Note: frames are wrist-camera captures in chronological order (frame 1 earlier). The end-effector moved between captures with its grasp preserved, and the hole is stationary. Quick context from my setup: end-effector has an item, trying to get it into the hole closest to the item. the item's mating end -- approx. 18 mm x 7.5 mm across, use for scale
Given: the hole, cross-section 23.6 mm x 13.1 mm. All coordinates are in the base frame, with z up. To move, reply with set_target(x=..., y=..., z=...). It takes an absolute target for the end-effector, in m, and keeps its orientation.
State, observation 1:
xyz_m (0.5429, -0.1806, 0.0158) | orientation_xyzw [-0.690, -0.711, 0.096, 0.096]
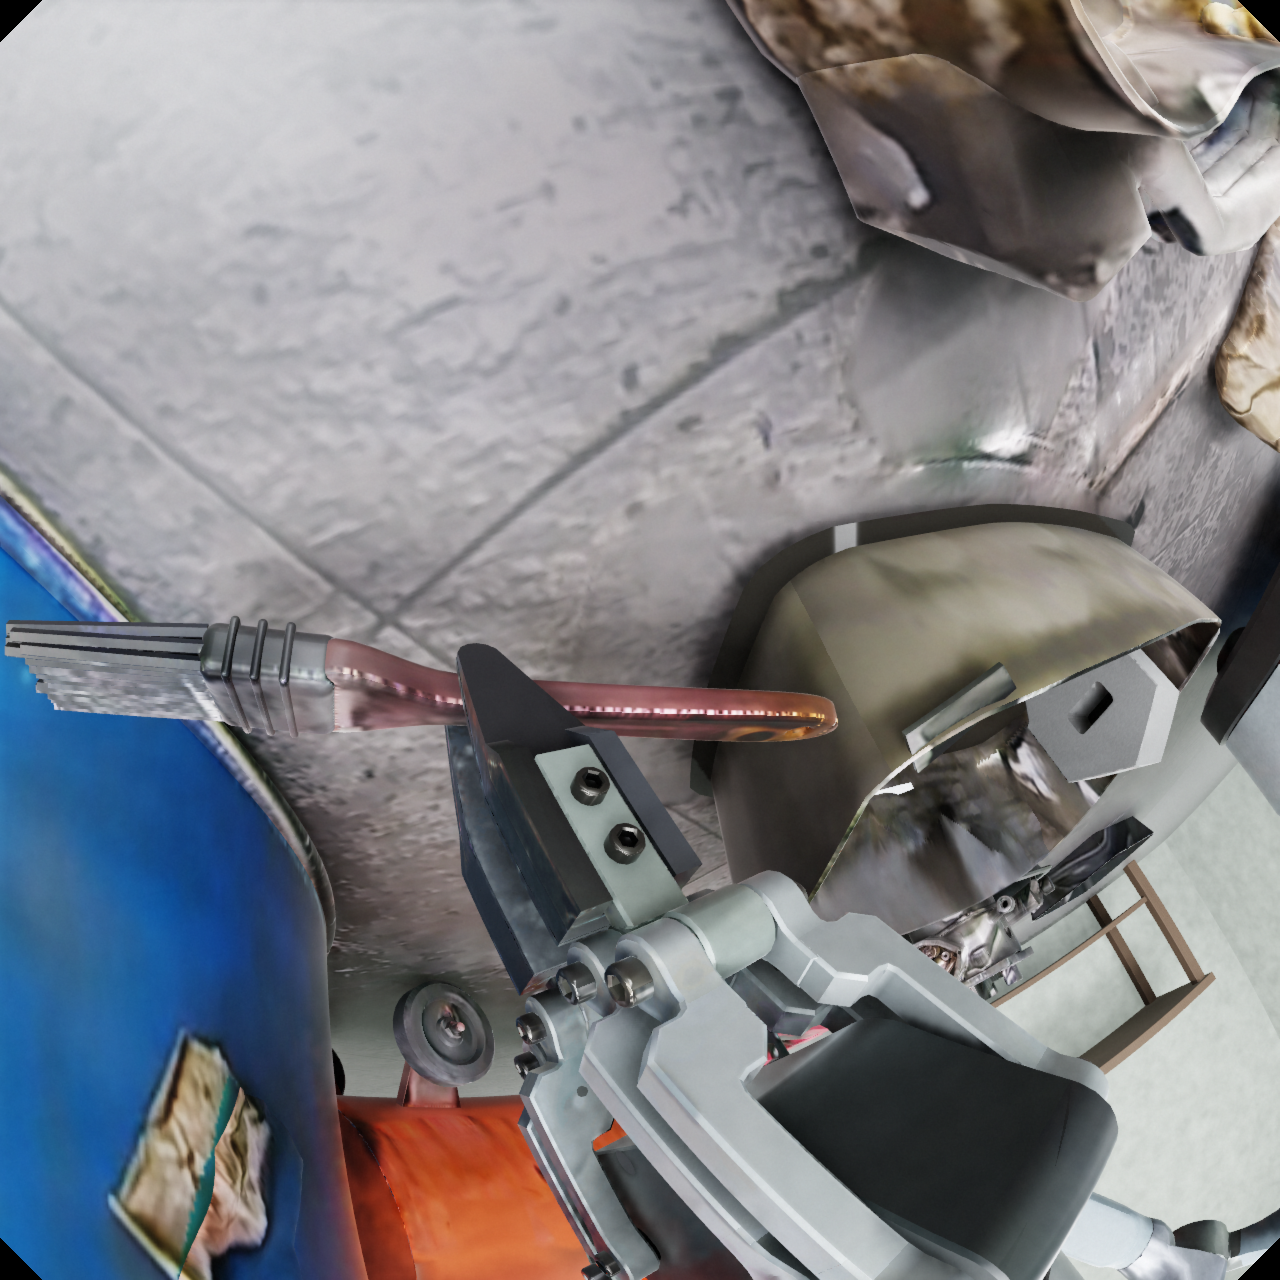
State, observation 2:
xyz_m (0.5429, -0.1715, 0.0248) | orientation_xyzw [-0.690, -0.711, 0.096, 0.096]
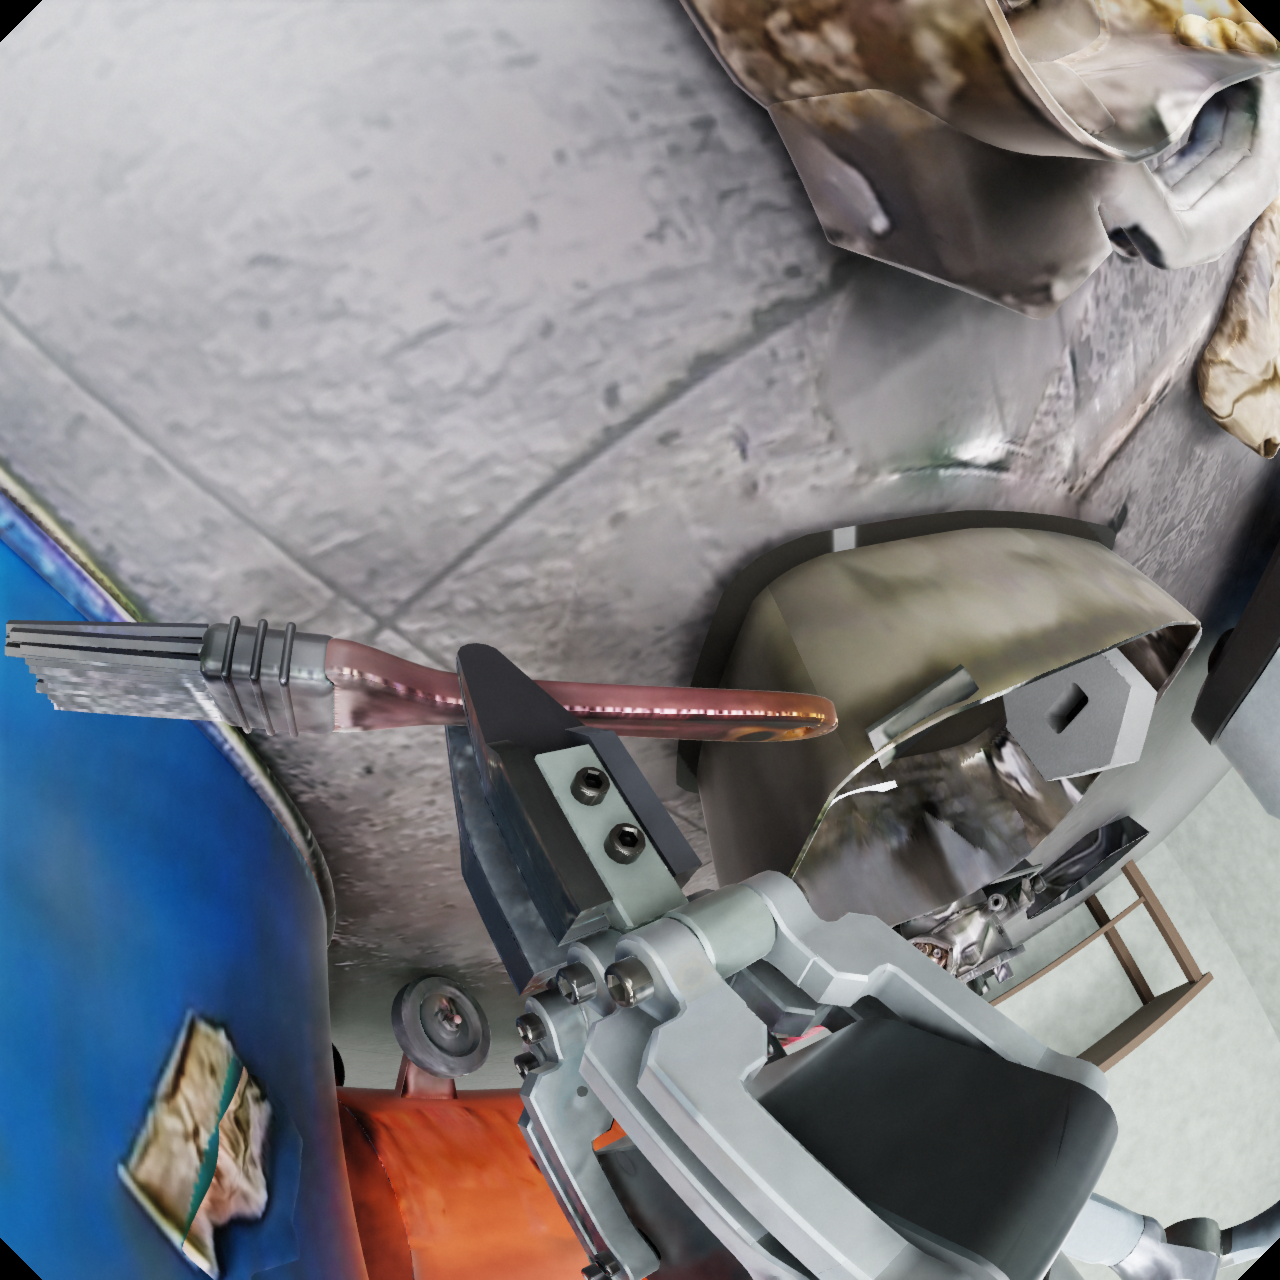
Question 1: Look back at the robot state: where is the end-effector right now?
(0.5429, -0.1715, 0.0248)
